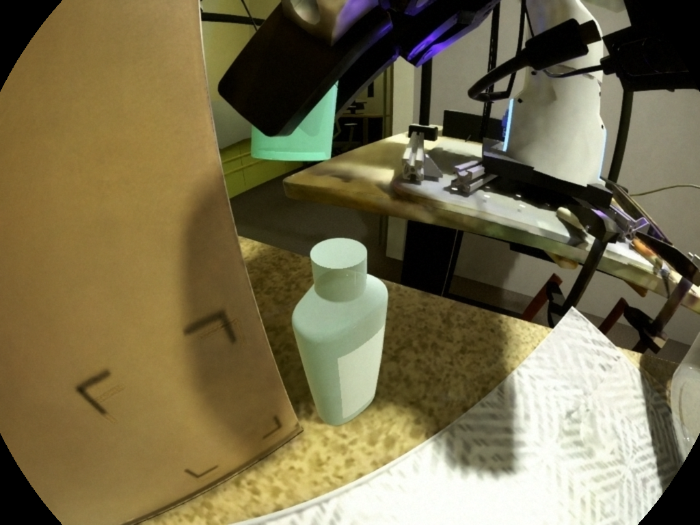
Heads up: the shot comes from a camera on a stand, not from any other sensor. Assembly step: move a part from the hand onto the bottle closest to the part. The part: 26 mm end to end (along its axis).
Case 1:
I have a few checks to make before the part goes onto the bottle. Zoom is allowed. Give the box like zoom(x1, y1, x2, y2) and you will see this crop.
zoom(170, 80, 420, 330)
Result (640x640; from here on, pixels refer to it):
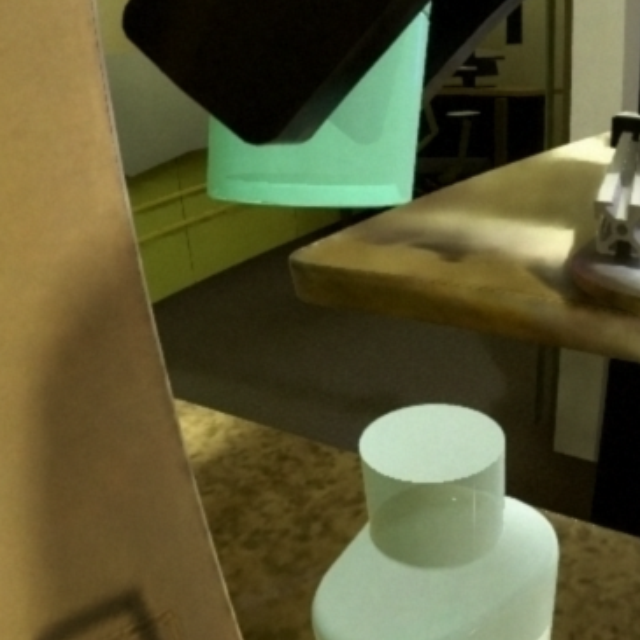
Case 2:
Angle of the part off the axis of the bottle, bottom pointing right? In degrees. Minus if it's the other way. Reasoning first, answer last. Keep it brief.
Bottom at [309, 196]
10 mm back along its center line: [315, 107]
If it were straight, that would be at [301, 107]
The difference has a component of 12.6 px right
At about 9.39 px/mm, that's 12.6 / 9.39 = 1.3 mm
Its rear end leans asin(1.3 / 10) = 7° that way, so its bottom points left
=> -7
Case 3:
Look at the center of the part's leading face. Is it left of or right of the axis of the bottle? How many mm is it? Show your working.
Bottom at [309, 196], bottle at [432, 439]
Gap along the axis ≈ 29.0 mm
Pushed straight on, it lands at [333, 422]
Its miss has a component of 96.5 px left
Scale that way ≈ 8.1 px/mm
Offset = 96.5 / 8.1 = 11.9 mm
=> left, 11.9 mm
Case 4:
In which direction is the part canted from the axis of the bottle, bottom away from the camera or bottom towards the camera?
towards
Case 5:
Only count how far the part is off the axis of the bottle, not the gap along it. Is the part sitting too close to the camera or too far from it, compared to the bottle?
Too far
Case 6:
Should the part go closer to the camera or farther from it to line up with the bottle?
Closer
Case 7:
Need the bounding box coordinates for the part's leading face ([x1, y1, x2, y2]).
[207, 188, 410, 208]
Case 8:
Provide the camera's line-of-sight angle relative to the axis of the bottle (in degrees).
58 degrees
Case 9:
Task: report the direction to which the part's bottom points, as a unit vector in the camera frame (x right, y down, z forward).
[-0.10, 0.88, 0.46]
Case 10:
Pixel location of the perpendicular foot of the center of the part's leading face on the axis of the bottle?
[422, 199]
